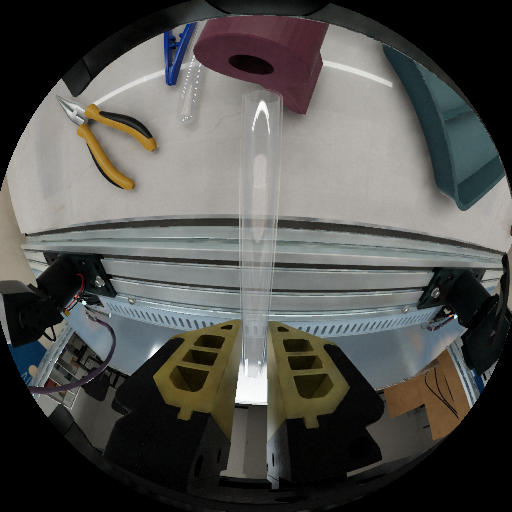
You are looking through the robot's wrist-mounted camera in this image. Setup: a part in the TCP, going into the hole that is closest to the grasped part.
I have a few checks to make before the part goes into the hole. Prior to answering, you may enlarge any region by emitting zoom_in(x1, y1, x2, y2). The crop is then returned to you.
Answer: zoom_in(110, 20, 330, 240)
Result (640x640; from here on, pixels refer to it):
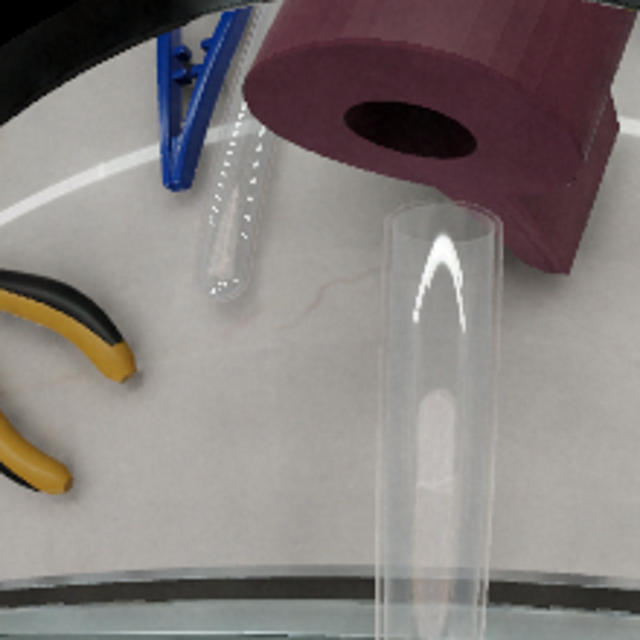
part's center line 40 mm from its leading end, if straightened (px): (356, 519)
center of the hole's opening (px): (410, 131)
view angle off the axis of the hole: 65°
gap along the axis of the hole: 12.0 mm
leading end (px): (443, 223)
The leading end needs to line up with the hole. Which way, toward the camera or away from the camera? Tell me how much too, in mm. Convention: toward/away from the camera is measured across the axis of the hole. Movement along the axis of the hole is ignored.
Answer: away, 0.9 mm
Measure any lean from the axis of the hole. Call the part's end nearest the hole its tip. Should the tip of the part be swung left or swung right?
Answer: It should be swung right.
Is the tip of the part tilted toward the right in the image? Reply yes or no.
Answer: no
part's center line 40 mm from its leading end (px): (433, 541)
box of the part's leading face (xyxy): [384, 198, 502, 244]
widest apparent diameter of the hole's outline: 137 px
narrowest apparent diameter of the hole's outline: 50 px
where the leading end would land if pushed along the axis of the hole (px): (471, 145)
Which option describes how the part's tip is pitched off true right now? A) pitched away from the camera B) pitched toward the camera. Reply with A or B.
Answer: A
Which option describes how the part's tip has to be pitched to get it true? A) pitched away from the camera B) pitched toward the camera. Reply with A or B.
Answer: B
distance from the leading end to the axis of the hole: 7.5 mm
